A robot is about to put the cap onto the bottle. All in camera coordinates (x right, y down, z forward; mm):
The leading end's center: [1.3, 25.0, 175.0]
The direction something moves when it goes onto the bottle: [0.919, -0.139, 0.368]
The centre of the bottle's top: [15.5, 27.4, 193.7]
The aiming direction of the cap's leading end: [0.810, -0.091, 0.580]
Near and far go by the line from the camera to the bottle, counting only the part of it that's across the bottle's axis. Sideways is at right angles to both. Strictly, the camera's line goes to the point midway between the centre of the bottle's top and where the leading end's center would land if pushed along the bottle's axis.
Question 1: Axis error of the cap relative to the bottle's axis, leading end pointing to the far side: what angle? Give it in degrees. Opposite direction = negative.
14.0
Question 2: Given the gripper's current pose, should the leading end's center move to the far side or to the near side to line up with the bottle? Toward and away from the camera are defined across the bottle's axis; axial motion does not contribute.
far side
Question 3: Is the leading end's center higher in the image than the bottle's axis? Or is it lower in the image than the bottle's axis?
higher
